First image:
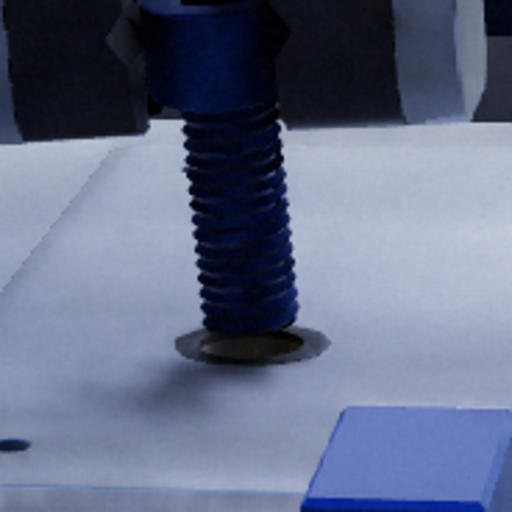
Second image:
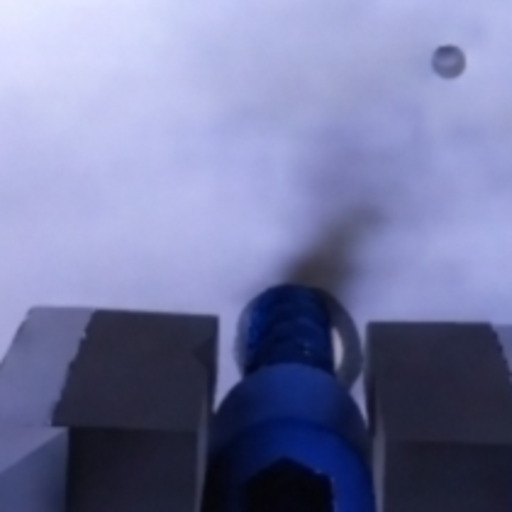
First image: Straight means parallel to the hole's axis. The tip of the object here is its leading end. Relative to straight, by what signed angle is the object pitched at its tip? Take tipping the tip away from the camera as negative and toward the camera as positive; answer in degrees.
-4°

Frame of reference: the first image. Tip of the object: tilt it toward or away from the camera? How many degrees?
Toward, 4°

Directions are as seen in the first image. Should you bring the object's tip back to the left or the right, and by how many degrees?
The left, 4°

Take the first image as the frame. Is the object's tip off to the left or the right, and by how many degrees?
The right, 4°

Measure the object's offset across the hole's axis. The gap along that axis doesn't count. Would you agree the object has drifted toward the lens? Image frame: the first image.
Yes
